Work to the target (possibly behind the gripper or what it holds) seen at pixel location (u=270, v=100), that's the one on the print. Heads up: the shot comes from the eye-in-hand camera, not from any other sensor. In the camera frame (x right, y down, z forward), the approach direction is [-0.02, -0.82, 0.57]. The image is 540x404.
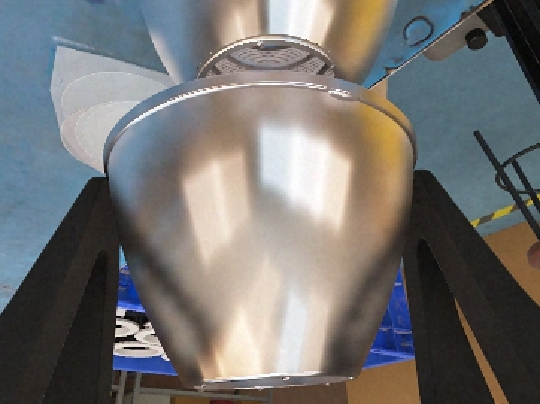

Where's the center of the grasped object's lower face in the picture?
(262, 172)

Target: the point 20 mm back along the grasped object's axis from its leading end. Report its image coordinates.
(266, 253)

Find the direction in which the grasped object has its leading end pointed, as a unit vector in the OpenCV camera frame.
[-0.05, -0.86, 0.50]

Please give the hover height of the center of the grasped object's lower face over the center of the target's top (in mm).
4.6

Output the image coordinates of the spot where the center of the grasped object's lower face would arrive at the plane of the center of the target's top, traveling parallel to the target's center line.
(262, 156)

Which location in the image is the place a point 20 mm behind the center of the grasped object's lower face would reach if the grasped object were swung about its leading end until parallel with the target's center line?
(262, 251)

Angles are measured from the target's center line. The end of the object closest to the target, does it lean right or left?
It leans left.

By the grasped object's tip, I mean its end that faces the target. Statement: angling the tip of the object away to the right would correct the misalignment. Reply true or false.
true

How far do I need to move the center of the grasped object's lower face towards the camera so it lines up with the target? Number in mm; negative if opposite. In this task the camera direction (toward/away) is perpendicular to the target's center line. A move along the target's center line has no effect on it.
+20.1

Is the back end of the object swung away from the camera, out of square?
Yes

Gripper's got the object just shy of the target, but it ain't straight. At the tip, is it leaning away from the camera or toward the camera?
Toward
